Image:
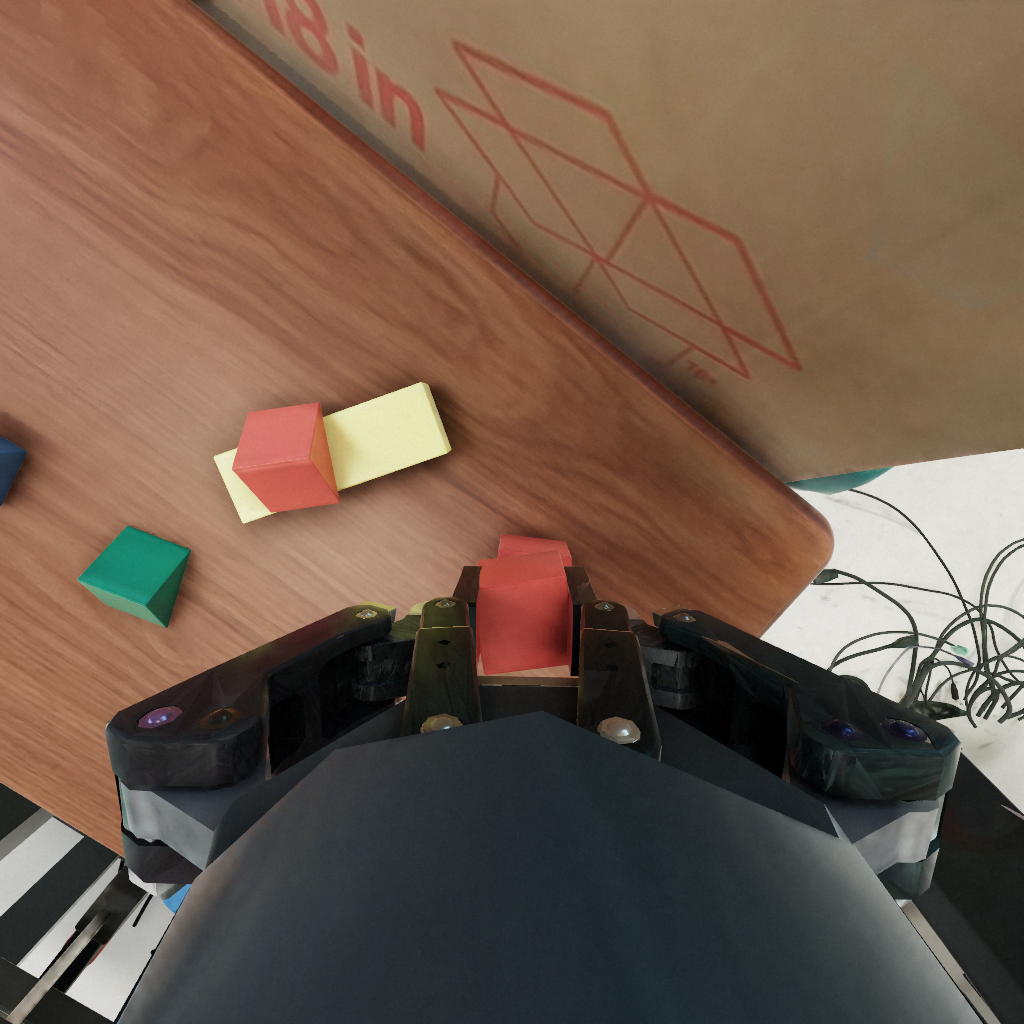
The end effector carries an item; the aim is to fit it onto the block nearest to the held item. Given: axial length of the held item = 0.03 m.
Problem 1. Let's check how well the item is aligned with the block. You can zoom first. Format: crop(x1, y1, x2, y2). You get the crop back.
crop(440, 480, 630, 670)
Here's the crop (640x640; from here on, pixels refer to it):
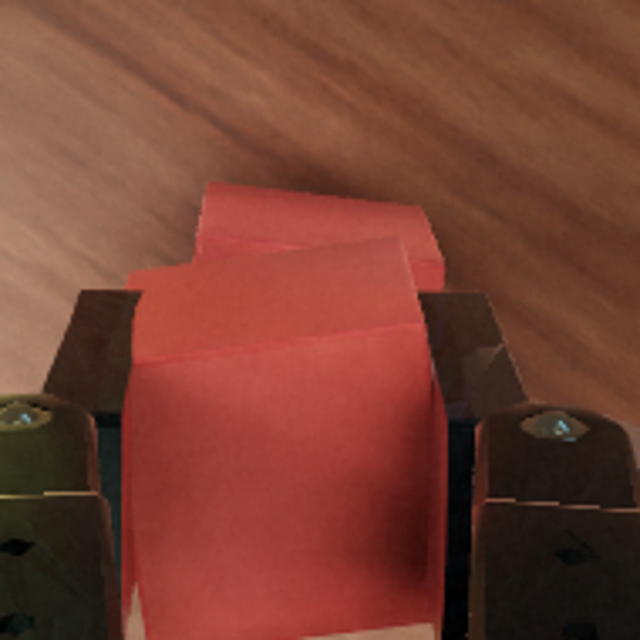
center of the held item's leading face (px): (282, 379)
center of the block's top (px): (304, 374)
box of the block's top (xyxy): [164, 232, 448, 511]
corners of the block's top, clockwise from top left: (194, 232), (448, 263), (411, 511), (164, 481)
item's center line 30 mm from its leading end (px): (286, 497)
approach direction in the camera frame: [0.01, -0.18, 0.98]
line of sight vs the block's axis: 19 degrees
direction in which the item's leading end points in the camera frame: [0.01, -0.19, 0.98]
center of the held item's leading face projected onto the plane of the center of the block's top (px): (282, 347)
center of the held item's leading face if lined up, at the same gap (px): (307, 407)

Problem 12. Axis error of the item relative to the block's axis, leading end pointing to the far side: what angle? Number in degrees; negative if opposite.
-1

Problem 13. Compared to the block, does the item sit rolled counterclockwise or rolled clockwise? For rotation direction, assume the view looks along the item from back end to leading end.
counterclockwise

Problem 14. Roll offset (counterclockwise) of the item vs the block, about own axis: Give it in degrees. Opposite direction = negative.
15

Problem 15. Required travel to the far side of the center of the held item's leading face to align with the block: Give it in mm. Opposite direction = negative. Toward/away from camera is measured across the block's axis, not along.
3.3

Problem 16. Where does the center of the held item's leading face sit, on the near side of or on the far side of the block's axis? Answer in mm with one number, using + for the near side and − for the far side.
3.3

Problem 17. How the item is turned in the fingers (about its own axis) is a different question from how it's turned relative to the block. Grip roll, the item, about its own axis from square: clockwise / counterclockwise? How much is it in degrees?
counterclockwise, 9 degrees

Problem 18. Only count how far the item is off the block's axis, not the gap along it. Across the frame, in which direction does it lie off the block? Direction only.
left

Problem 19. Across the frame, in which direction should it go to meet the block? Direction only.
right
